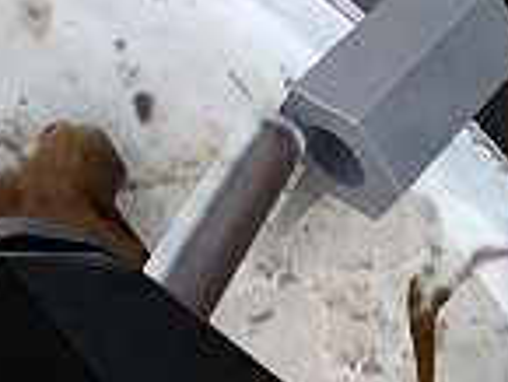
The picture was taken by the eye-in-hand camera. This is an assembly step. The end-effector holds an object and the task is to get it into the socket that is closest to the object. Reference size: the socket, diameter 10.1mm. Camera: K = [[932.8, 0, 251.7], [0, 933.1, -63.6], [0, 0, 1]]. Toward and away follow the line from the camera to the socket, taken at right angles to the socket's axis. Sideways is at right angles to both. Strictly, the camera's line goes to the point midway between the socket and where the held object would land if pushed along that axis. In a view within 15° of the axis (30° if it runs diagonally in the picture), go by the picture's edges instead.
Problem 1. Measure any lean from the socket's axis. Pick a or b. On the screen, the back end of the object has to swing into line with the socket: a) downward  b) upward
b
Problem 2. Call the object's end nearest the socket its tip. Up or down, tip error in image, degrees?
Up 13°
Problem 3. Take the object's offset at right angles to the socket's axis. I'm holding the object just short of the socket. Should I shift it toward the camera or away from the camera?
I should shift it toward the camera.
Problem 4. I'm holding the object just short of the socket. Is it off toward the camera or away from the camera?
It's off away from the camera.
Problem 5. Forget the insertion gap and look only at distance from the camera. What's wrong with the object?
Too far from the camera.
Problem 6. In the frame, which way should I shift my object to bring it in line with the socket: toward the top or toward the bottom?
bottom
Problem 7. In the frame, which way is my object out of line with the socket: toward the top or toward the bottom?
top
